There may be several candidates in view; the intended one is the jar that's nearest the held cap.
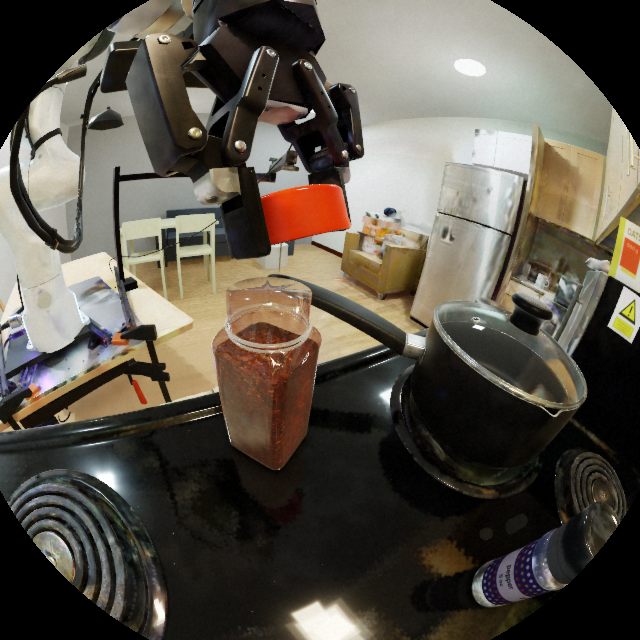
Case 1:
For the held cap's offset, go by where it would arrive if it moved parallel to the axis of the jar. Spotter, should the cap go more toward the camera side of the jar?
No
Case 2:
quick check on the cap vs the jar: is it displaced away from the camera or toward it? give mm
toward the camera, 7.0 mm
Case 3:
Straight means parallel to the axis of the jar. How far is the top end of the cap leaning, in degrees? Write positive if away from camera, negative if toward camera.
+12°
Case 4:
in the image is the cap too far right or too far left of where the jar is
too far right
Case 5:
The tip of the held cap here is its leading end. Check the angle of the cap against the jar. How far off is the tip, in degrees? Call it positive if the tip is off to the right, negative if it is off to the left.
+18°
